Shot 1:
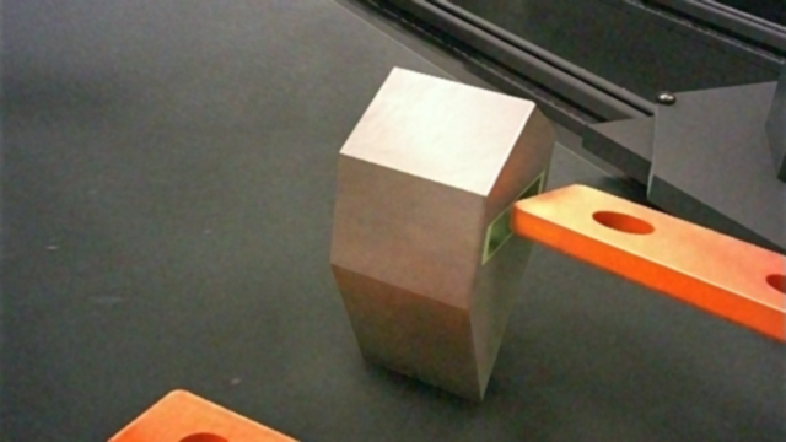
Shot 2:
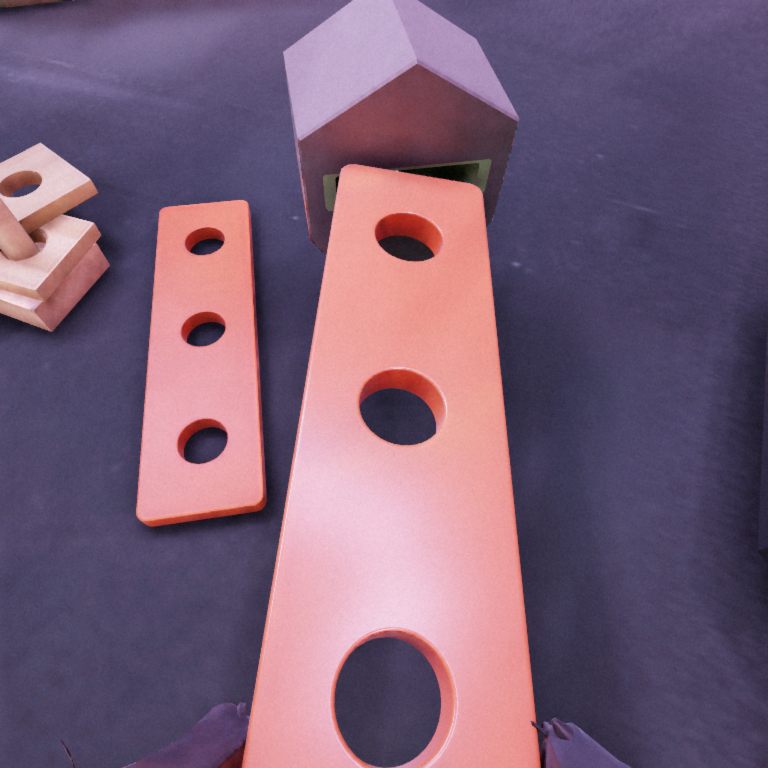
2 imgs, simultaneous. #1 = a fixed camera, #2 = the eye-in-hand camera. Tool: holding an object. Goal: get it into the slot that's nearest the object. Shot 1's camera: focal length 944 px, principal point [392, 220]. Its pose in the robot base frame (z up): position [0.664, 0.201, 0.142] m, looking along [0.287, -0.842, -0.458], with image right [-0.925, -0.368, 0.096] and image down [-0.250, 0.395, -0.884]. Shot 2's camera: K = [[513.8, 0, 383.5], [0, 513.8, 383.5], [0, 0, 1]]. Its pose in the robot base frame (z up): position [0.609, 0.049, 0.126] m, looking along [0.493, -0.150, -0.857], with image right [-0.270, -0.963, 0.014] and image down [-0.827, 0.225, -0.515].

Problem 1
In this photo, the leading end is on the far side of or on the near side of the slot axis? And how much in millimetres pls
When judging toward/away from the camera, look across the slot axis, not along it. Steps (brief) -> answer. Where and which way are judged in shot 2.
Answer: Shot 2: leading end at [410, 184], slot at [407, 185]
Shot 1: leading end at [542, 204], slot at [515, 215]
Let g be the gap along the axis, d the offset away from shot 2's camera, and s the offset to the right in shot 2
s ≈ 0.6 mm
In shot 2 it looks 0.0 mm out along the axis: 0.64 g + 0.77 d = 0.0
In shot 1 it looks 4.8 mm out along the axis: 0.97 g + 0.17 d + 0.17 s = 4.8
Solving: g = 5.7 mm, d = -4.7 mm
Answer: 4.7 mm to the near side
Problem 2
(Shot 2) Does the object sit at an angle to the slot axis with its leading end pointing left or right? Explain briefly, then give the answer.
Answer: Leading end at [410, 184]
50 mm back along its center line: [403, 389]
If it were straight, that would be at [477, 391]
The difference has a component of 68.6 px left
At about 6.46 px/mm, that's 68.6 / 6.46 = 10.6 mm
Its back end leans asin(10.6 / 50) = 12° that way, so its leading end points right
Answer: Right
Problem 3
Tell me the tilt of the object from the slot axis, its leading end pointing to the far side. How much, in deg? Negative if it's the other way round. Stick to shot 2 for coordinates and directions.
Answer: 6
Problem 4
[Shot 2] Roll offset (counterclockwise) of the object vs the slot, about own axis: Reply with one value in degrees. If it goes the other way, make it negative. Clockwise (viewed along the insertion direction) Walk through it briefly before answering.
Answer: Across its leading end, its midline runs from [342, 173] to [476, 195]
Matched to the slot, that would run from [342, 181] to [478, 188]
So it's rolled about 7° clockwise
Answer: -7
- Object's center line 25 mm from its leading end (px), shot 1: [649, 245]
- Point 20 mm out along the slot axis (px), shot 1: [604, 241]
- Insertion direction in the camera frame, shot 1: [-0.89, -0.28, 0.36]
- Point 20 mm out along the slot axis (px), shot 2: [428, 250]
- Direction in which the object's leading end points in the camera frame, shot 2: [0.05, -0.84, 0.54]
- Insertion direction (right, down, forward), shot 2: [-0.18, -0.84, 0.50]
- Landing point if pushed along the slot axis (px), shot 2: [404, 167]
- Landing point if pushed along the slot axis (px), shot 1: [517, 197]
